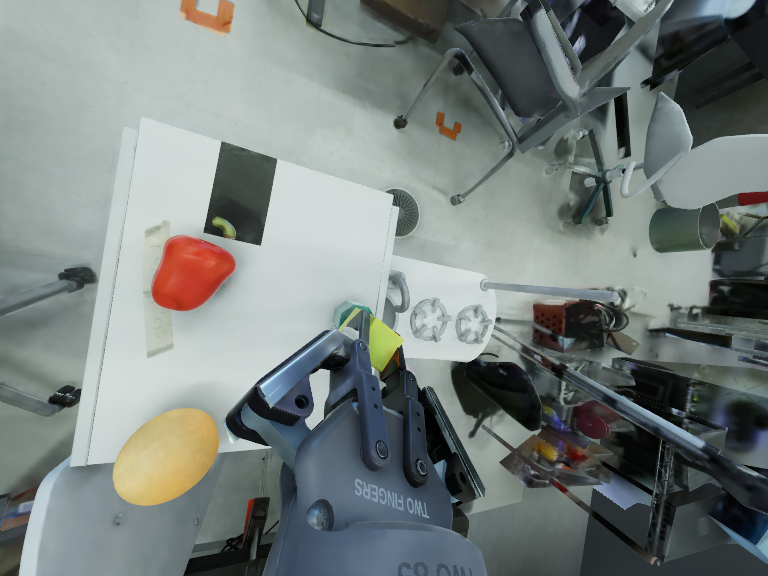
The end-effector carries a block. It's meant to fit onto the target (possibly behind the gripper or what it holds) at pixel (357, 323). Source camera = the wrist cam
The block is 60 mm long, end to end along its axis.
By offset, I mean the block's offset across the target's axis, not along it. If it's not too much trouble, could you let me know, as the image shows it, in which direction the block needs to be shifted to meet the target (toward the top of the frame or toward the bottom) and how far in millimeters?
Toward the top of the frame, 3 mm

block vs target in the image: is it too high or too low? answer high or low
low

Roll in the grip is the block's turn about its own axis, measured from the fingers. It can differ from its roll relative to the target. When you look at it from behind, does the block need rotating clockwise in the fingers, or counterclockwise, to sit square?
counterclockwise

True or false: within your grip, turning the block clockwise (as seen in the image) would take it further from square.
True

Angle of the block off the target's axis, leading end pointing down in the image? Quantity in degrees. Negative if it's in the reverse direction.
0

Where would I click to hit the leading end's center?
(357, 328)

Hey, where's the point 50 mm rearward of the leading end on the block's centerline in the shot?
(374, 342)

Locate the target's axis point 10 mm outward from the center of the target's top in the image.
(360, 325)

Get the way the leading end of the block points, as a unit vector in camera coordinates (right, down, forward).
[-0.36, -0.05, 0.93]

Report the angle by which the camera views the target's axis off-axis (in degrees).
19 degrees

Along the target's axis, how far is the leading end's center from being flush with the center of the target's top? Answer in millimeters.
Can't tell exactly from this far: probably 0 to 25 mm. A closer look would help.

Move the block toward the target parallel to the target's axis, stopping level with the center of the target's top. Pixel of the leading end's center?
(355, 326)
